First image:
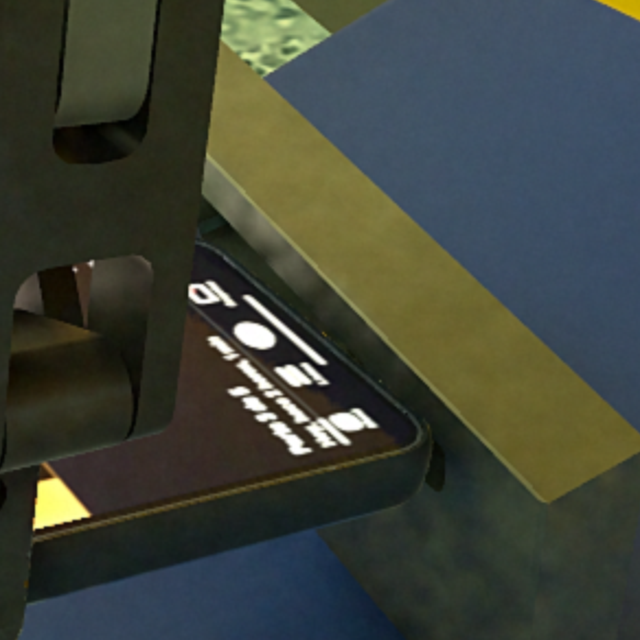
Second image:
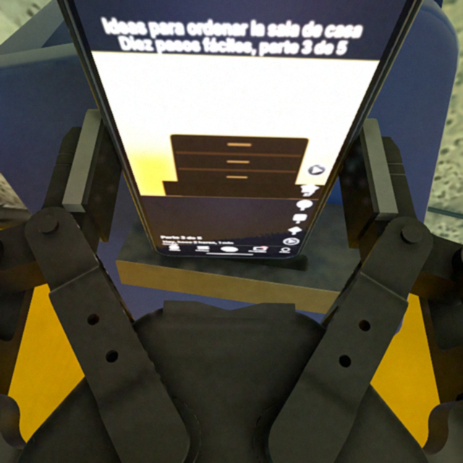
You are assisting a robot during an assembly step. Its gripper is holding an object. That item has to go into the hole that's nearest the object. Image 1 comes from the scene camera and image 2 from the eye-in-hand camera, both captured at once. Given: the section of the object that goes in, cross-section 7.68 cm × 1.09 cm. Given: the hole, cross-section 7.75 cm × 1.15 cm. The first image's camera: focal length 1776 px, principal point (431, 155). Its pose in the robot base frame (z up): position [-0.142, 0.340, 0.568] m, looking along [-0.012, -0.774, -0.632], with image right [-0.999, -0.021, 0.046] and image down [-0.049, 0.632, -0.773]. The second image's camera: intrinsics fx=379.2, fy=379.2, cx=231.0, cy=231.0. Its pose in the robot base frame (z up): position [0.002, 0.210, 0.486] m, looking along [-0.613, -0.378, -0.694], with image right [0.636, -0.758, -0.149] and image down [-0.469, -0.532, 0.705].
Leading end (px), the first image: (317, 352)
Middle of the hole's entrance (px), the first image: (310, 333)
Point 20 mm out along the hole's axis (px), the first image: (208, 380)
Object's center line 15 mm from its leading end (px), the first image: (242, 366)
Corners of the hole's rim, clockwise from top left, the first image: (193, 185), (446, 453), (443, 501), (196, 232)
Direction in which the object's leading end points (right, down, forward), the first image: [0.78, -0.09, 0.62]
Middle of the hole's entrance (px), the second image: (236, 253)
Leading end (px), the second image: (226, 250)
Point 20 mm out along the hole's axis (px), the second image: (238, 227)
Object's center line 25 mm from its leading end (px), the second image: (227, 229)
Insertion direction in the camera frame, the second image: [-0.05, 0.70, 0.72]
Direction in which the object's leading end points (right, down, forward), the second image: [-0.03, 0.45, 0.89]
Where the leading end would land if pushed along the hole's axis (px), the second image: (226, 253)
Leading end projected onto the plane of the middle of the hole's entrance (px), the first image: (327, 347)
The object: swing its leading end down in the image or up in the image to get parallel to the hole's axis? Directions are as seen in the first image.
Up
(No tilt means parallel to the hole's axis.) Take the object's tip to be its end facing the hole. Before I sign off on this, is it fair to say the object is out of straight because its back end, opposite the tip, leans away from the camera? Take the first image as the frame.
No
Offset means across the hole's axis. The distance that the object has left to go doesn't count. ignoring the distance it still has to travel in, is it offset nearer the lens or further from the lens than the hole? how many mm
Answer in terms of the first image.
nearer the lens, 3.9 mm
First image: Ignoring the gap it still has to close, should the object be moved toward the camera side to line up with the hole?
No
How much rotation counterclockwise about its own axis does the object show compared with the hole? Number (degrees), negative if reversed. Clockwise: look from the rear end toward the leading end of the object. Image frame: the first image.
8
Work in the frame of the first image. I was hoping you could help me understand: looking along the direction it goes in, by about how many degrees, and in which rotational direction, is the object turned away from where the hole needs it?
8° counterclockwise
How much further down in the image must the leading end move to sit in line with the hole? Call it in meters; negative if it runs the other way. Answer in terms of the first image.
-0.0035
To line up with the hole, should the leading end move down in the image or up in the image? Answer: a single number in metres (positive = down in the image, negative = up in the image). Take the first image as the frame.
-0.0035
